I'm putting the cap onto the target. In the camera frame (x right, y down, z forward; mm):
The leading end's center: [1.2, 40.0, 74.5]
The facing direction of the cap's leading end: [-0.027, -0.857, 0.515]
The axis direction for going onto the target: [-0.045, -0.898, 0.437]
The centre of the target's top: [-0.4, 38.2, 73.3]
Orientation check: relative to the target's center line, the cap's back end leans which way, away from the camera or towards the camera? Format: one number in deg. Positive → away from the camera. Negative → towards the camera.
-5
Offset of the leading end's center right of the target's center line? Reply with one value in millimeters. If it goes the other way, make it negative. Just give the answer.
1.6
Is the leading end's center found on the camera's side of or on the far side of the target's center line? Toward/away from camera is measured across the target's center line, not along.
far side
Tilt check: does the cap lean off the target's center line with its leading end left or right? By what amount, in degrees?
right, 1°
